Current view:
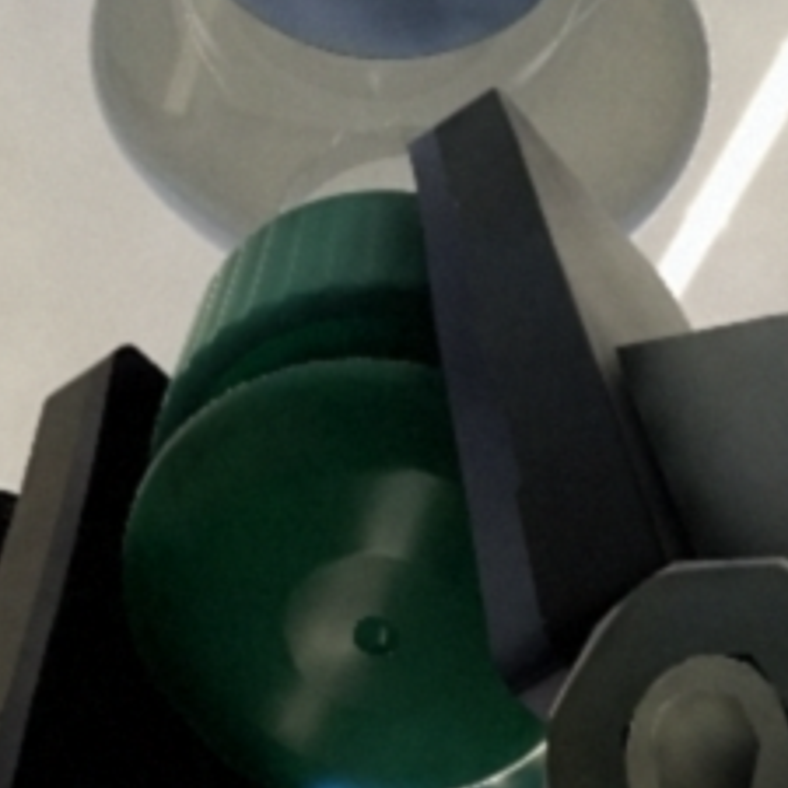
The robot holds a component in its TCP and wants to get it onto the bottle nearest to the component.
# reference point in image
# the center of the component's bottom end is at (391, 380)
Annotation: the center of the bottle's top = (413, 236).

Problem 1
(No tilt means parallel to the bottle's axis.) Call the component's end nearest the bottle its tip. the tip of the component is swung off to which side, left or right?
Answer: right

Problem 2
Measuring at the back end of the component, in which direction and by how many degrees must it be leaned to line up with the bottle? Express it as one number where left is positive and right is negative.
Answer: -3.9°

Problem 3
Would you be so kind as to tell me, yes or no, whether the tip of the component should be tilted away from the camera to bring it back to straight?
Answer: No

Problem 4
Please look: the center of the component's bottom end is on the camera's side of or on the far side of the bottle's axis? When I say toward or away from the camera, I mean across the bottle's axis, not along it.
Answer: Camera's side

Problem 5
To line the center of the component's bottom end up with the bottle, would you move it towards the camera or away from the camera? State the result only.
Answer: Away

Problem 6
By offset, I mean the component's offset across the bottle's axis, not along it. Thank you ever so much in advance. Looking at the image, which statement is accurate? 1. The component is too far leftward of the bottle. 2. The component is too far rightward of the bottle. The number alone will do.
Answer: 1
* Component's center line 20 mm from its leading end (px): (377, 605)
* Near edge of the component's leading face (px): (379, 187)
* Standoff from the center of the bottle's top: 17.4 mm
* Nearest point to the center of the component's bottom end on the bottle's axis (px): (428, 397)
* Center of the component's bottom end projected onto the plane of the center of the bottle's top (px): (382, 222)
